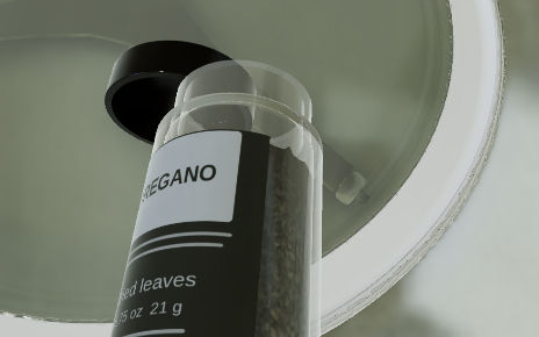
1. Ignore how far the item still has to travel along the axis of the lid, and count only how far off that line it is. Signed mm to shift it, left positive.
17.9 mm
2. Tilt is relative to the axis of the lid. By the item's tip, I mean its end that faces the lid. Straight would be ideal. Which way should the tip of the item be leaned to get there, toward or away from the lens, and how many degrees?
Toward the lens, 6°
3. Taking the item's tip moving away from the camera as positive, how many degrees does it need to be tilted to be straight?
-6°
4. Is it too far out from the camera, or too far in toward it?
Too far in toward the camera, 15.9 mm.
